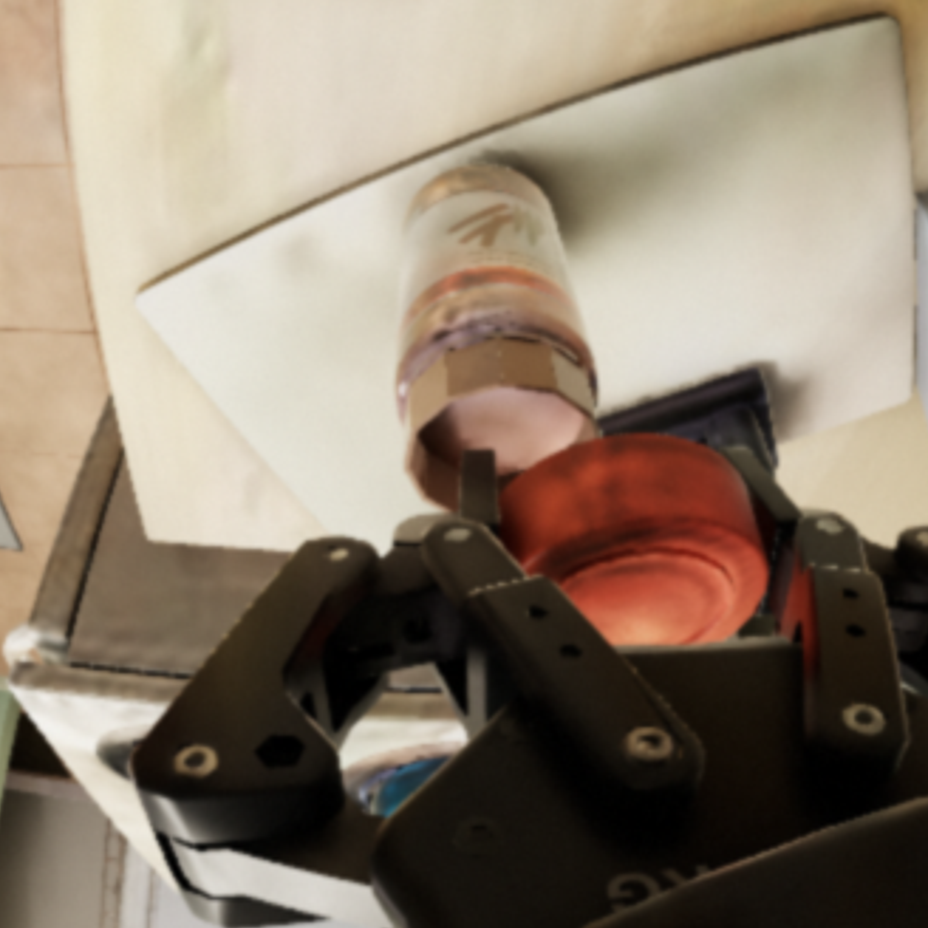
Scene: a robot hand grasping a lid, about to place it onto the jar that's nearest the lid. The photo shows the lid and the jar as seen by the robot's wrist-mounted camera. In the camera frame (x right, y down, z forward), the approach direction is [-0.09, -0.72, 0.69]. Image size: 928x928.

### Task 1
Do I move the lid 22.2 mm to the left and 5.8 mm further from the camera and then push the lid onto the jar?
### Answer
Yes. It's already straight, so go ahead.

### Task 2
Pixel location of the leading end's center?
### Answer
[618, 530]

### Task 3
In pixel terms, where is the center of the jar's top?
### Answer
[504, 460]

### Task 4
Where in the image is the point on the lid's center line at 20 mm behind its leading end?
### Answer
[633, 611]

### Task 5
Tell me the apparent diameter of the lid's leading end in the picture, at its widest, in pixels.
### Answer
266 px

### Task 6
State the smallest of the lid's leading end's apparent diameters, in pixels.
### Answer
167 px

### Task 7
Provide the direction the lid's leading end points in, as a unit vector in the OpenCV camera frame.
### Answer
[-0.05, -0.70, 0.71]

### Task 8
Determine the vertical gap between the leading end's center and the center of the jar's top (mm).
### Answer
30.8 mm

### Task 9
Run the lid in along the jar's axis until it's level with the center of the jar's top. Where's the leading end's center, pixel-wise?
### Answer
[594, 426]
